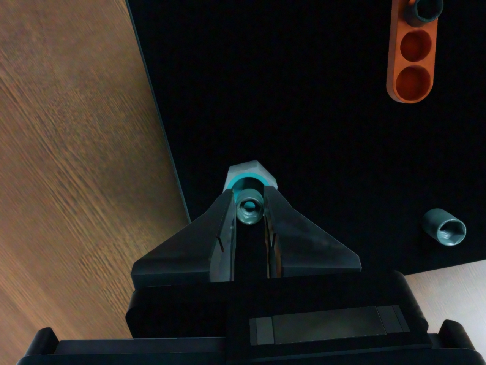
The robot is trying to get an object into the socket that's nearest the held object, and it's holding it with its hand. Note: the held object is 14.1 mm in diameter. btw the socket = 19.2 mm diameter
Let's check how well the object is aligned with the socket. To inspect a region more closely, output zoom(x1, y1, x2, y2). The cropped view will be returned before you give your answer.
zoom(210, 150, 310, 250)
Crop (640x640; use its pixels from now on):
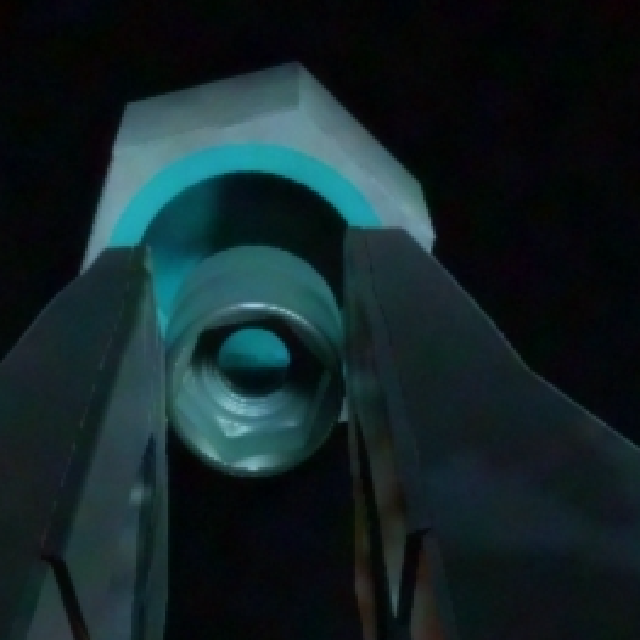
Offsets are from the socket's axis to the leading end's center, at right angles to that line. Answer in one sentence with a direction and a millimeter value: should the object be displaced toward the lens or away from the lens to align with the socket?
It should be displaced 3.2 mm toward the lens.
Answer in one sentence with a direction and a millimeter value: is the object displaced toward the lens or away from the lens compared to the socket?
It is displaced 3.2 mm away from the lens.
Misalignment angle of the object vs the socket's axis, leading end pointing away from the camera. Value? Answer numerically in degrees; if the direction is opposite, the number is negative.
4
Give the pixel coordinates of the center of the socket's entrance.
(248, 285)
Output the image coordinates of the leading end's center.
(253, 329)
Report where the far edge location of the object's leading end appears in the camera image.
(251, 412)
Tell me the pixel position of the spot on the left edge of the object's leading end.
(167, 327)
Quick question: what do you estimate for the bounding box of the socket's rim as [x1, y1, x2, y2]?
[130, 170, 366, 397]
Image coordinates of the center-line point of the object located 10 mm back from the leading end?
(253, 360)
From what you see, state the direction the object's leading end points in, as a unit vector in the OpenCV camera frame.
[0.02, -0.19, 0.98]
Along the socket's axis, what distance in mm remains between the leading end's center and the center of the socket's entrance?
1.4 mm
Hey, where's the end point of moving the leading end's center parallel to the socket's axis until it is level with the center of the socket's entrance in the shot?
(253, 323)
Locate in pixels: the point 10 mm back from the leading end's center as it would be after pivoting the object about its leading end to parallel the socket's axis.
(253, 368)
